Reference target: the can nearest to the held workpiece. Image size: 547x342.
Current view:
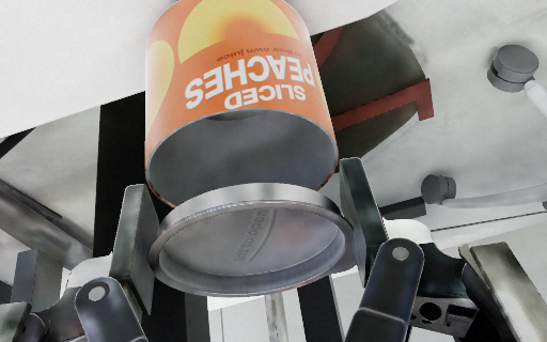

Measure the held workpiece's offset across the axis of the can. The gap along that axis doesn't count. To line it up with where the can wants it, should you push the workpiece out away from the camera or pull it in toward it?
Pull in
